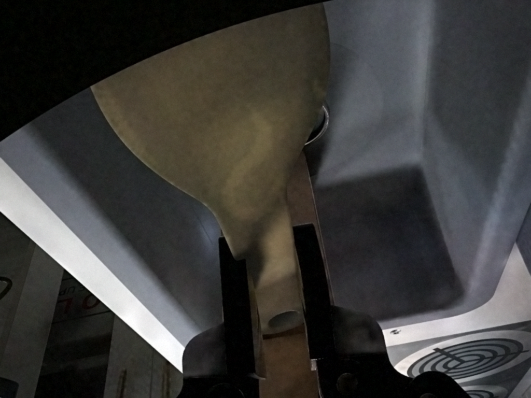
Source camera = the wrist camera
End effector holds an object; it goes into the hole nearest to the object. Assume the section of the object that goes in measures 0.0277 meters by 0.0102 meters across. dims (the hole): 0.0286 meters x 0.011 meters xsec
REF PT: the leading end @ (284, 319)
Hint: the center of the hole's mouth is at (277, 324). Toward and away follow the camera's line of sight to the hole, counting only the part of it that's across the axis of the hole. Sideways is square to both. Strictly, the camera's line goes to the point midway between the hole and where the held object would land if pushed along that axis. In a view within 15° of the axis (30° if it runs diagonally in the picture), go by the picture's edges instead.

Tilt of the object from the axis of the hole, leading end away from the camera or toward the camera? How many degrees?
Away, 6 degrees

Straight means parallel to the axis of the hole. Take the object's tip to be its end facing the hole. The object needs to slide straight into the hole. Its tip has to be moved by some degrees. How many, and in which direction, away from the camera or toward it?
6 degrees, toward the camera.

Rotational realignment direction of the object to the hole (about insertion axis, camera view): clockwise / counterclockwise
clockwise

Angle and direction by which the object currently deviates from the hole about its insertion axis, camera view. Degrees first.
11° counterclockwise

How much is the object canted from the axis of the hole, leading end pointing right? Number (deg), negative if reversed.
-3

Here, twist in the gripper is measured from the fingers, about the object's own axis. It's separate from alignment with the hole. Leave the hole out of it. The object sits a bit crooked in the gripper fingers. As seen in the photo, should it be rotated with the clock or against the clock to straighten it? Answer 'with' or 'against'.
with

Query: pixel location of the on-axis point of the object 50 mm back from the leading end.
(270, 268)

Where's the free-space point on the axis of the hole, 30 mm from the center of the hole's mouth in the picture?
(261, 292)

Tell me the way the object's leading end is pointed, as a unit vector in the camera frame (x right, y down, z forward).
[0.12, 0.56, 0.82]

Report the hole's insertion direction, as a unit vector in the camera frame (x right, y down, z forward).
[0.22, 0.61, 0.76]

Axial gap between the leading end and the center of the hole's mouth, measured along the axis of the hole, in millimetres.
4.0 mm

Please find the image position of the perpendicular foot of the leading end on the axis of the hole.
(275, 320)
